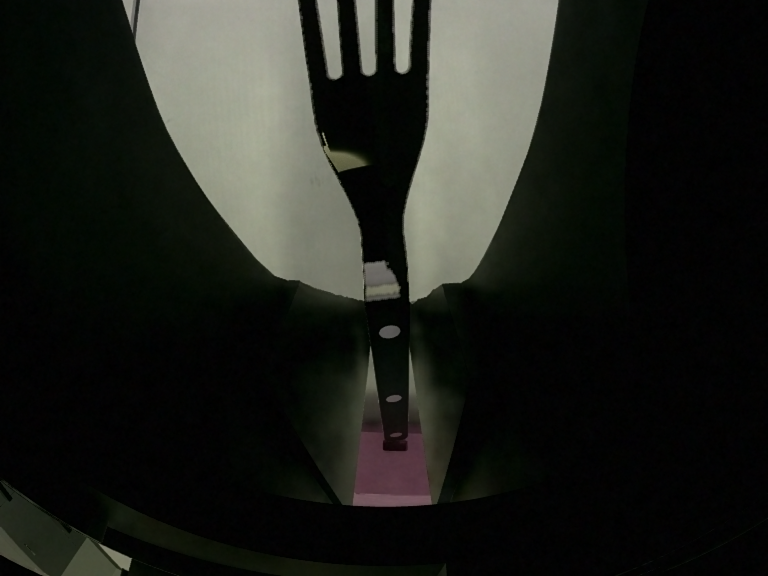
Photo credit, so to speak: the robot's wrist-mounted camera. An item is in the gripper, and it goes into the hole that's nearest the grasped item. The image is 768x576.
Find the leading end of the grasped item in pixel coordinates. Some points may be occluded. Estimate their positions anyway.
x=395, y=437

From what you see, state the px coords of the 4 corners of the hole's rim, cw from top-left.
x=382, y=439, x=407, y=440, x=407, y=451, x=382, y=450

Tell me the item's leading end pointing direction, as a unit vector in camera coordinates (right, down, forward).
[0.05, 0.69, 0.73]

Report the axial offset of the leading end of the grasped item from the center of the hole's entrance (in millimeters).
12 mm

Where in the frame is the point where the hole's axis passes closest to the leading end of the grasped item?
x=396, y=437

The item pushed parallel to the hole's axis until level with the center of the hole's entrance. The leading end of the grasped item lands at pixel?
x=394, y=445

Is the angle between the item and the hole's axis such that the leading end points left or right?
right

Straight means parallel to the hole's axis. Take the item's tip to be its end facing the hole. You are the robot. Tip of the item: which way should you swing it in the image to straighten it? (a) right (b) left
b

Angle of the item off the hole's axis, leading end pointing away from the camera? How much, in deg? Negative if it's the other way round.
+6

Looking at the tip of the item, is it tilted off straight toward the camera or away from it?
Away

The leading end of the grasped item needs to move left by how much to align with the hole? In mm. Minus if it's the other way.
0

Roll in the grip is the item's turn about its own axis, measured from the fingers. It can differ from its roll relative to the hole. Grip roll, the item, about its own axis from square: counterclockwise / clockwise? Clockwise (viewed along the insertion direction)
counterclockwise

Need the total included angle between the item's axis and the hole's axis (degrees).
7°
